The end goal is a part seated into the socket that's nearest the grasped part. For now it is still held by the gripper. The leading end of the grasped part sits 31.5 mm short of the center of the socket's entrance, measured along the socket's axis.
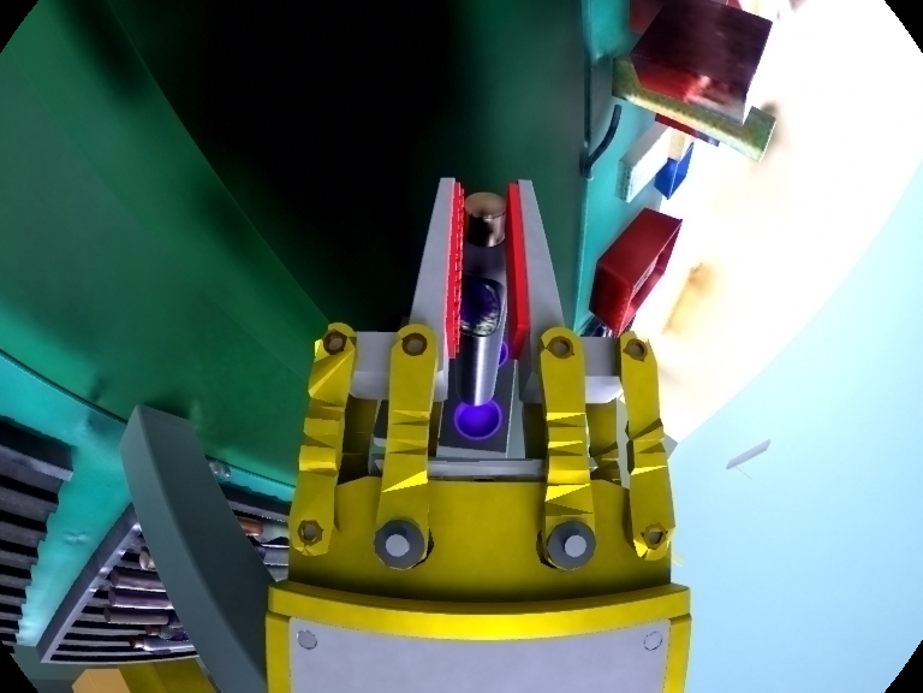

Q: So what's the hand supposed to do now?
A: Swing the part's rear end 6° left, pivoting on its leading end. Shift the part 7 mm closer to the camera. Then slide it straight in.
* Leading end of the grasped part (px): (474, 389)
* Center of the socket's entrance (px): (477, 417)
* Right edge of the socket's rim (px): (498, 413)
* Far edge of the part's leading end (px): (471, 373)
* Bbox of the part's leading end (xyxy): [455, 372, 493, 407]
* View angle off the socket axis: 23°
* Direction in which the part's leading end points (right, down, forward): [0.00, 0.54, 0.84]
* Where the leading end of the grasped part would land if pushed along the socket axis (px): (478, 408)
